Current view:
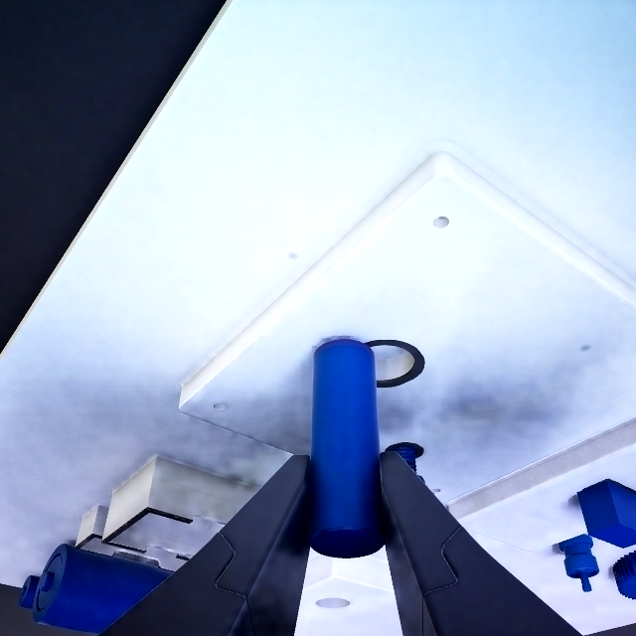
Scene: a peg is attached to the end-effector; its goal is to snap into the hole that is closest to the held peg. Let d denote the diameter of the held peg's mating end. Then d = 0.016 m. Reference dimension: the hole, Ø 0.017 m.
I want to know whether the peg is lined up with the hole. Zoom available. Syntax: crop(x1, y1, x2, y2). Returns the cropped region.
crop(130, 280, 440, 590)
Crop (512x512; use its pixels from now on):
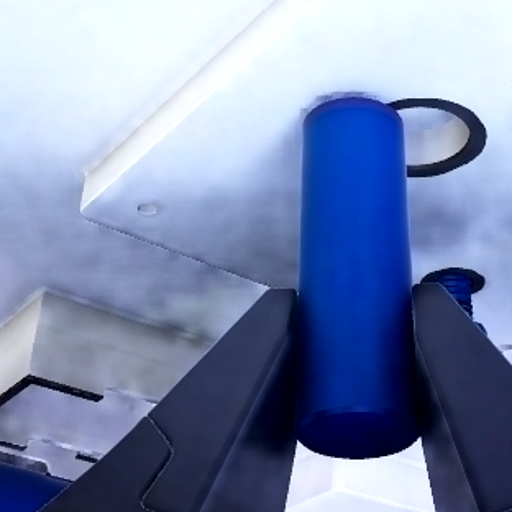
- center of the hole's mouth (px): (417, 139)
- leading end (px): (352, 127)
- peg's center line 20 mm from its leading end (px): (355, 236)
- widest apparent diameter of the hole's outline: 105 px
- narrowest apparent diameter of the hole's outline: 62 px
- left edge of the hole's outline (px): (364, 141)
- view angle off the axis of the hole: 54.0°
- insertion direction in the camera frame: [0.01, -0.76, 0.65]
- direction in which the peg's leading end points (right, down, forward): [0.01, -0.75, 0.66]
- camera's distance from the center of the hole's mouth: 17.4 cm
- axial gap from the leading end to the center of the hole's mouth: 2 mm
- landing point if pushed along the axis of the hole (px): (352, 114)
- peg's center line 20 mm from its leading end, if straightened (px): (355, 238)
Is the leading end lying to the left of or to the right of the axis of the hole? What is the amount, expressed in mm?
10 mm left
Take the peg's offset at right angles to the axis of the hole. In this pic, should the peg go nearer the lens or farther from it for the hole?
Farther
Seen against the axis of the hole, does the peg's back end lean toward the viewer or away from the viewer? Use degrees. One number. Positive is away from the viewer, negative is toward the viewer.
-1.2
